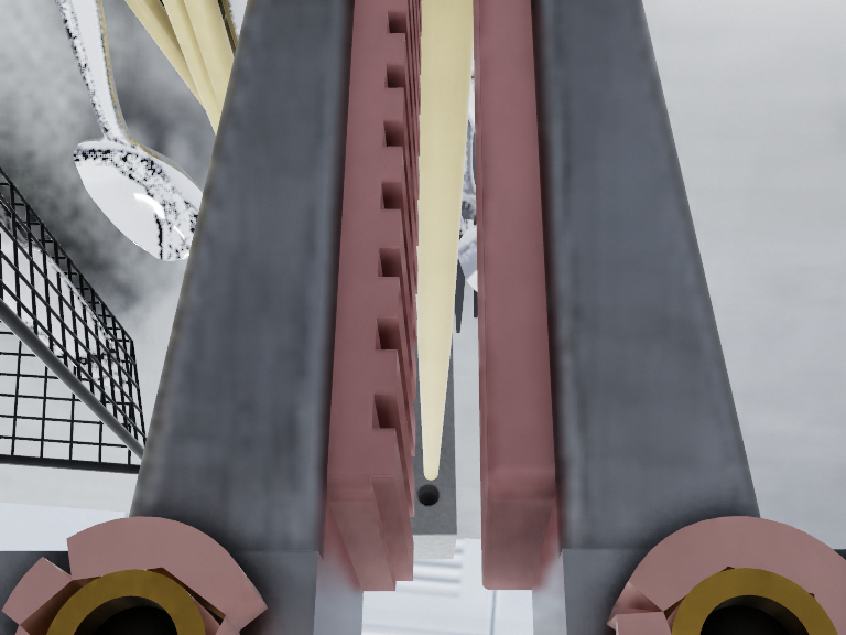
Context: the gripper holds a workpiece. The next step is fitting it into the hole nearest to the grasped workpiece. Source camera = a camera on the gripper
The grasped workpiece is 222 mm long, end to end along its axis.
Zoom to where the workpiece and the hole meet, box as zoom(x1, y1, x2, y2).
zoom(370, 410, 490, 530)
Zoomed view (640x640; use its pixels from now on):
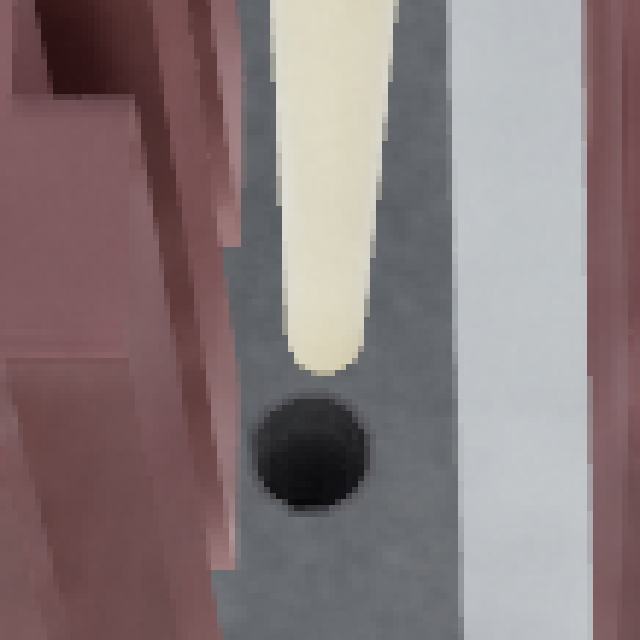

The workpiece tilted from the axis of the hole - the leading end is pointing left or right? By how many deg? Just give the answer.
0°

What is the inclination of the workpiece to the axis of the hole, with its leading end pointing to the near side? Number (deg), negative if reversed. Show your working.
Leading end at (324, 340)
50 mm back along its center line: (330, 80)
If it were straight, that would be at (343, 10)
The difference has a component of 70.7 px to the near side
At about 21.65 px/mm, that's 70.7 / 21.65 = 3.3 mm
Its back end leans asin(3.3 / 50) = 4° that way, so its leading end points to the far side
So: -4

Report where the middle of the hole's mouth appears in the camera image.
(311, 452)

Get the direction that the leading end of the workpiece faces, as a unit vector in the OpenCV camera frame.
[0.00, 0.37, 0.93]

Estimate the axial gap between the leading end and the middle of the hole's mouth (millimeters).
13.1 mm

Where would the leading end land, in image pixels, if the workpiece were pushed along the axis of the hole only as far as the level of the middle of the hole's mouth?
(320, 409)
